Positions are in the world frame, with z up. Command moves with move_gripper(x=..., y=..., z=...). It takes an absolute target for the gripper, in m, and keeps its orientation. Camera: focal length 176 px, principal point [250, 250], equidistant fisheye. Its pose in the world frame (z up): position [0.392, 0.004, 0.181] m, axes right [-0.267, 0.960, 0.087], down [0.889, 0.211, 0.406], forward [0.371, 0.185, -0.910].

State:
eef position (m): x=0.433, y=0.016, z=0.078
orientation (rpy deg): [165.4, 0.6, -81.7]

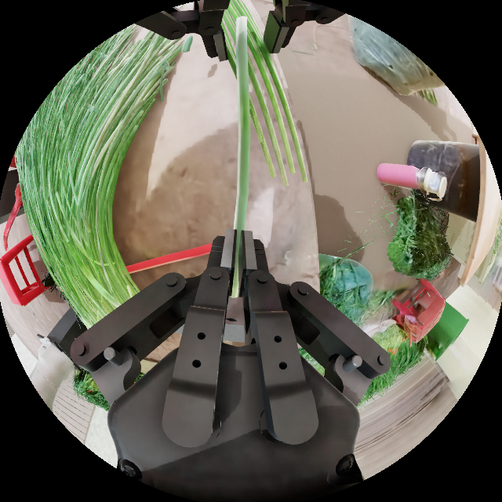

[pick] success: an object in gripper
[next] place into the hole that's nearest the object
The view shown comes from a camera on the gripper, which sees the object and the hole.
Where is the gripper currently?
x=0.433, y=0.016, z=0.078
